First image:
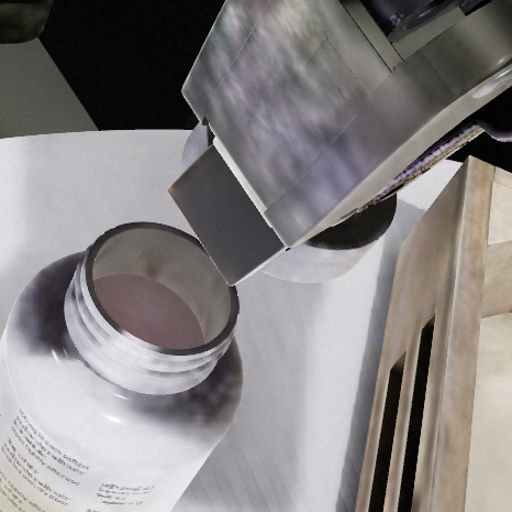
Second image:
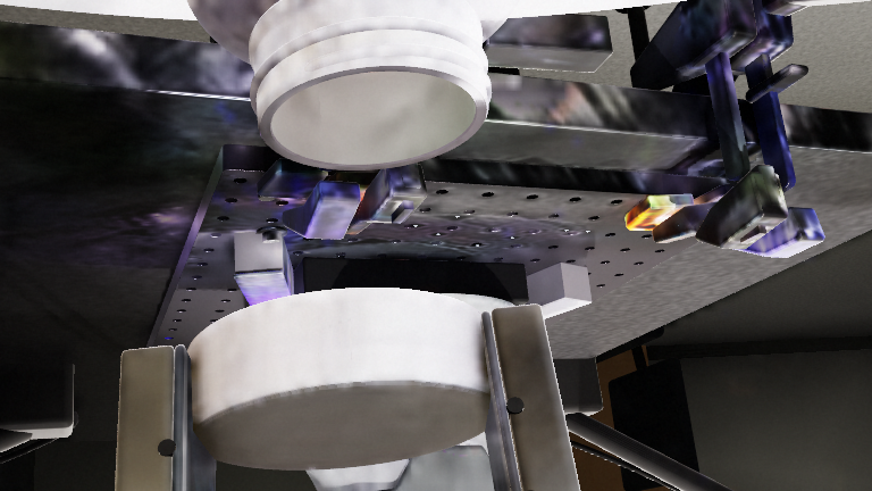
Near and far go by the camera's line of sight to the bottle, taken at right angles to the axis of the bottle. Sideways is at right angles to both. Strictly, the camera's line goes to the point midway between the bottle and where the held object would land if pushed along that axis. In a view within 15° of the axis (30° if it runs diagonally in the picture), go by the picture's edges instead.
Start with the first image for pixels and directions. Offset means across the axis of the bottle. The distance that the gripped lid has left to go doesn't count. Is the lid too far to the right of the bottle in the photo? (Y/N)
Y
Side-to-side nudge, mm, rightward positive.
-10.5 mm
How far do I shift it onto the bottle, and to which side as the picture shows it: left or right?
10.5 mm to the left
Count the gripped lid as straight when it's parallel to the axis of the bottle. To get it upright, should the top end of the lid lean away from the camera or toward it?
away
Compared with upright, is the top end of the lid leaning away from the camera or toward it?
toward
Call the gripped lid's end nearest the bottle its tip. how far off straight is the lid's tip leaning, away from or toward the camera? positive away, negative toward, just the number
+3°
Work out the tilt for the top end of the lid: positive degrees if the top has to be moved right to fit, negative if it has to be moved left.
-6°
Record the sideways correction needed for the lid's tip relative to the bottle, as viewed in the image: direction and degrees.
Right, 6°
